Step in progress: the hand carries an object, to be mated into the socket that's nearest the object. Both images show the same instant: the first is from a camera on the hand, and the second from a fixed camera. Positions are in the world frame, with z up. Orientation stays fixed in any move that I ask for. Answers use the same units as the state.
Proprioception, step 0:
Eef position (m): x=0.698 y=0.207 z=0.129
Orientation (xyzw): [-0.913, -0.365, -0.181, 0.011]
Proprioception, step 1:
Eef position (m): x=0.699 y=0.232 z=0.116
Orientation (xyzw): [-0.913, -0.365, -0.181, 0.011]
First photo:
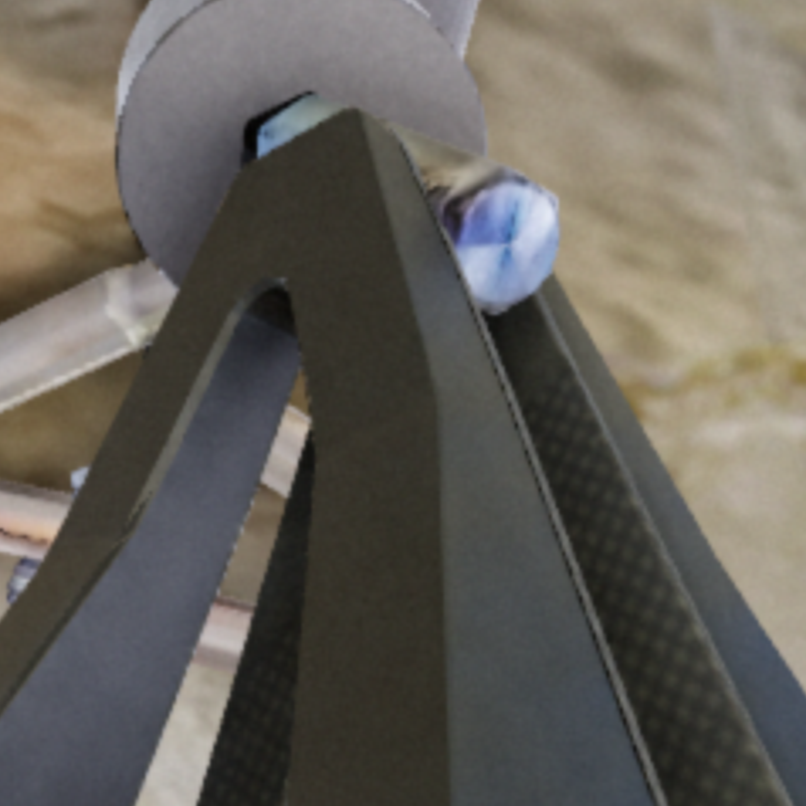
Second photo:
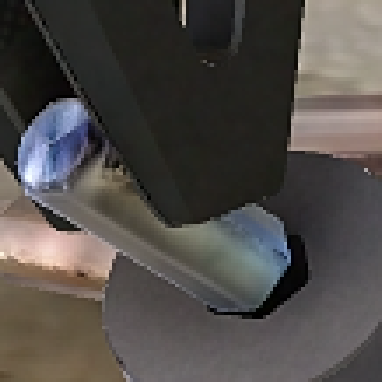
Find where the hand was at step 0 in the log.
x=0.698 y=0.207 z=0.129

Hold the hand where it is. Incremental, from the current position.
x=0.000 y=0.000 z=0.000
